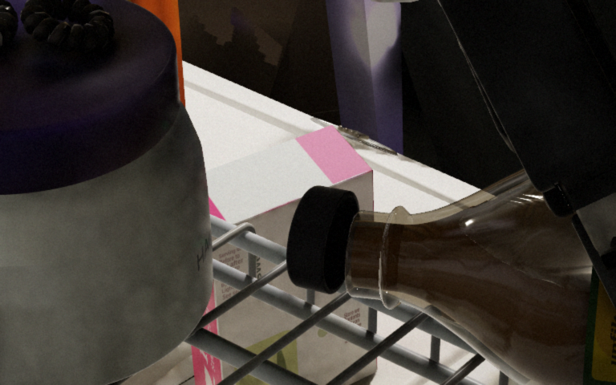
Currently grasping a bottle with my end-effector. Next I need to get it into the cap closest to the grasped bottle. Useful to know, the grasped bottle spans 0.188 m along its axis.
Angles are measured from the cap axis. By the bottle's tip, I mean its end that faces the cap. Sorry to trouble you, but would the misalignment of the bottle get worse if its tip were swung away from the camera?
No

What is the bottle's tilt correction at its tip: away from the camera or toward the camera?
The tip needs 6.6° away from the camera.

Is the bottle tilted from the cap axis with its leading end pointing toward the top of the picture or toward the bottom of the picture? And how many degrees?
5.8° down
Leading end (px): (353, 253)
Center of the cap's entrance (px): (341, 242)
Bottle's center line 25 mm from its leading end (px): (440, 261)
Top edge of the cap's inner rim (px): (350, 195)
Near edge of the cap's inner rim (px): (326, 239)
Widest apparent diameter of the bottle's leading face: 87 px
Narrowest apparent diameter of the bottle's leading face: 16 px
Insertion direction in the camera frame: [-0.92, -0.18, 0.34]
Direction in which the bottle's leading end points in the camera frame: [-0.97, -0.09, 0.22]
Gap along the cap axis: 4 mm
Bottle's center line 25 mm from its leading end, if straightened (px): (437, 270)
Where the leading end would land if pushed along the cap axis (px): (339, 250)
